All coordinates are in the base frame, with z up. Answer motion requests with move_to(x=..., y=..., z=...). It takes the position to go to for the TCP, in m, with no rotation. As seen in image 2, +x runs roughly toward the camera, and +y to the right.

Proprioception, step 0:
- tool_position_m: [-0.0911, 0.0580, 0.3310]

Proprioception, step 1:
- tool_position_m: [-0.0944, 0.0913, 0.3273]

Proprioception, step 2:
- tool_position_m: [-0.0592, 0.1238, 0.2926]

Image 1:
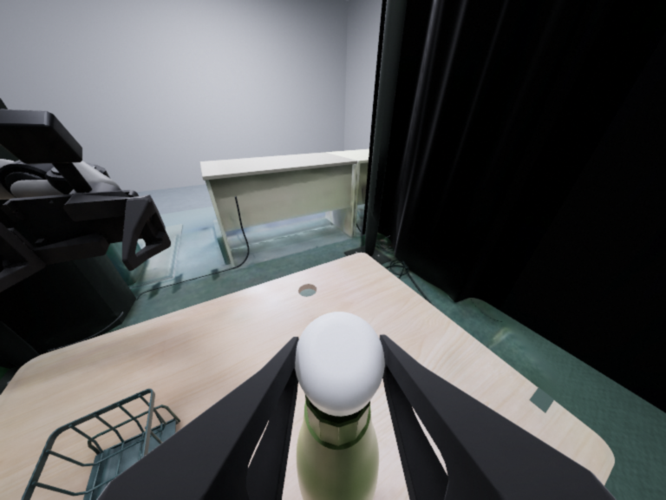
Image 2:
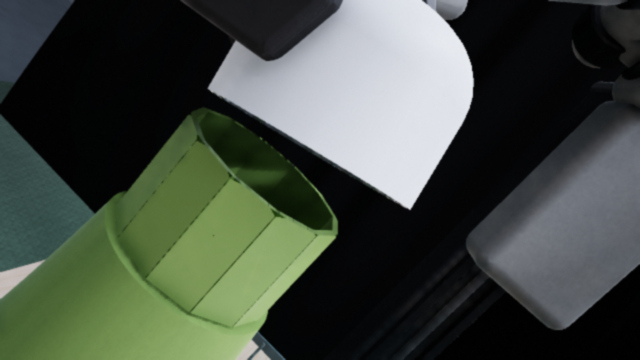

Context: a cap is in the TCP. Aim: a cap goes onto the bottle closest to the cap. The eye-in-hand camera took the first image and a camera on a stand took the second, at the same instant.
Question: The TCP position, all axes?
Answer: [-0.0592, 0.1238, 0.2926]
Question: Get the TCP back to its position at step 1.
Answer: move_to(x=-0.0944, y=0.0913, z=0.3273)
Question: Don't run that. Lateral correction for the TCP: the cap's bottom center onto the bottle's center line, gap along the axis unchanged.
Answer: move_to(x=-0.0633, y=0.1203, z=0.2926)
